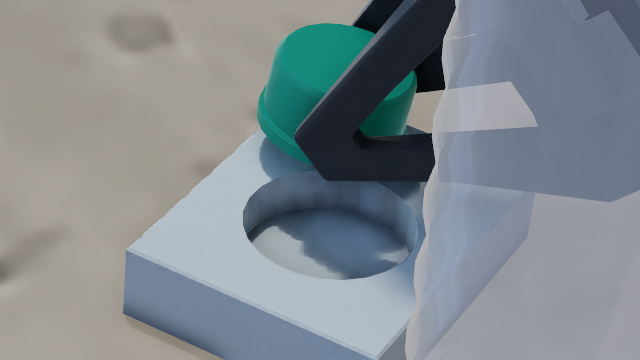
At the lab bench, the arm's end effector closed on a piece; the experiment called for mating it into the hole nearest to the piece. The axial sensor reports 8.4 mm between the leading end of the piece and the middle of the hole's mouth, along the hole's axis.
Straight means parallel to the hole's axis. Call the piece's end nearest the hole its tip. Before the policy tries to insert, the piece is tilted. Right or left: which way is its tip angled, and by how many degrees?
Left, 8 degrees
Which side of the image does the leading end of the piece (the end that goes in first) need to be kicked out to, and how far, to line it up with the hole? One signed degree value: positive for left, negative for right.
-8°
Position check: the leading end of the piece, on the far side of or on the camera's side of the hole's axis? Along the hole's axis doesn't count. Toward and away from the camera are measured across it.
far side
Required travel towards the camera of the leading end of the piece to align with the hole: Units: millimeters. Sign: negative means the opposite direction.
28.1
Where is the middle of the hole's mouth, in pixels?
(330, 223)
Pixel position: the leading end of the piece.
(330, 124)
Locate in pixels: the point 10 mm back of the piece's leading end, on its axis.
(339, 91)
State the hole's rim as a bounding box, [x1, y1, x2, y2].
[242, 170, 418, 280]
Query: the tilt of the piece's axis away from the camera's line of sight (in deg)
55
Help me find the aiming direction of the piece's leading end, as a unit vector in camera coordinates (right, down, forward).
[-0.22, 0.78, 0.59]
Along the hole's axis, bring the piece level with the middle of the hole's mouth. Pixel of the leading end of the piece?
(327, 152)
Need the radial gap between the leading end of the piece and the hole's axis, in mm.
28.2
